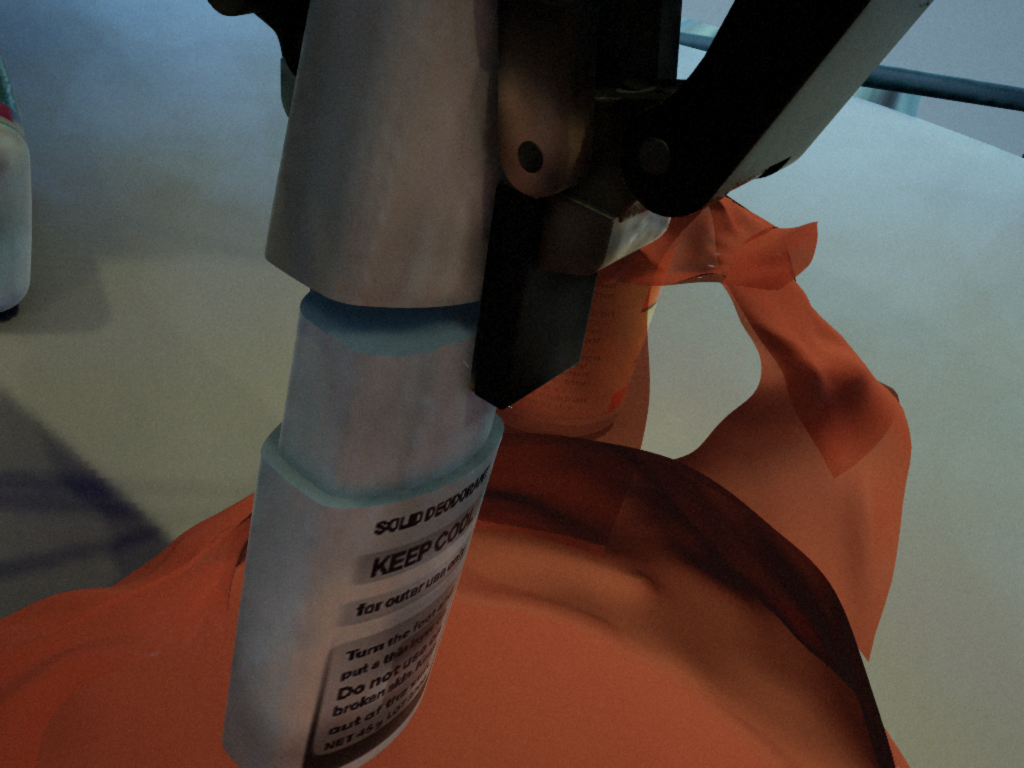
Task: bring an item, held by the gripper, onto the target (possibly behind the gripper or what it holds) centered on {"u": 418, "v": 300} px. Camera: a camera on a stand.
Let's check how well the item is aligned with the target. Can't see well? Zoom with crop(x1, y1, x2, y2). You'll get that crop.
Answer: crop(80, 0, 690, 610)
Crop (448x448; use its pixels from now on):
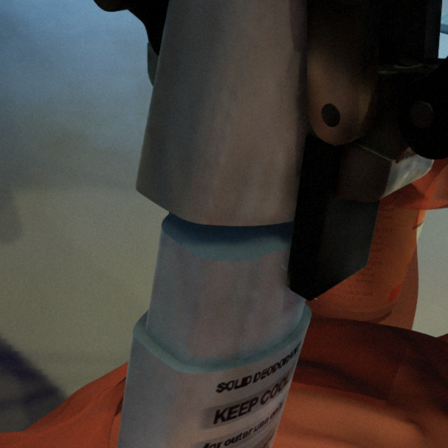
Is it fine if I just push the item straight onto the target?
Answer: No. Swing the item's tail end 6 degrees closer to the camera, pivoting on its leading end. Move the item 3 mm right and 1 mm closer to the camera. Then push it straight on.
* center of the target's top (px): (248, 220)
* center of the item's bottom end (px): (237, 192)
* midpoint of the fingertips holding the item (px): (265, 243)
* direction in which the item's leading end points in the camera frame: [-0.26, 0.87, 0.42]
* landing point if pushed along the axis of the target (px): (232, 215)
